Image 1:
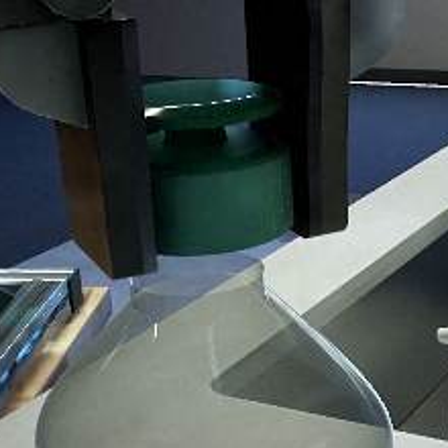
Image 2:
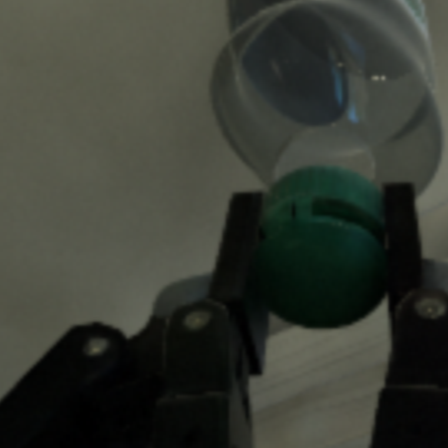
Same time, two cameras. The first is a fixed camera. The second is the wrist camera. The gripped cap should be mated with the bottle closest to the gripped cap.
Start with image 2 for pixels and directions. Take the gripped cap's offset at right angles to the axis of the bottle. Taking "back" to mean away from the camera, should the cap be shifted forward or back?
forward
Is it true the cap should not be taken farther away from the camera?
Yes
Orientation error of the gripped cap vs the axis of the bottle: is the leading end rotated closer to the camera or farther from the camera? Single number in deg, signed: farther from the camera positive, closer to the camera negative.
-0.8
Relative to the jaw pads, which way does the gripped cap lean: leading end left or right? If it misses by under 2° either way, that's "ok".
ok
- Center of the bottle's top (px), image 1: (198, 295)
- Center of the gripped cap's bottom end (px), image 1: (203, 226)
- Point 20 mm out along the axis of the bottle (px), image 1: (188, 181)
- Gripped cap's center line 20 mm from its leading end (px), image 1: (192, 102)
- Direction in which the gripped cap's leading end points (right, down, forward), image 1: [0.05, 0.89, 0.45]
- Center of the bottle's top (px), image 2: (325, 169)
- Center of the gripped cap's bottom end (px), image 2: (324, 221)
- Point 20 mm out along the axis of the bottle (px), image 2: (322, 216)
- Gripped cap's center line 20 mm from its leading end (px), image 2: (320, 277)
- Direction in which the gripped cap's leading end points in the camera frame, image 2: [0.06, -0.55, 0.83]
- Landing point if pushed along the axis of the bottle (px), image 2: (326, 189)
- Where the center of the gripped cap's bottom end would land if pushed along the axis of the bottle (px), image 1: (210, 305)
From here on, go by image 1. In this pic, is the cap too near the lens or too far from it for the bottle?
Too near
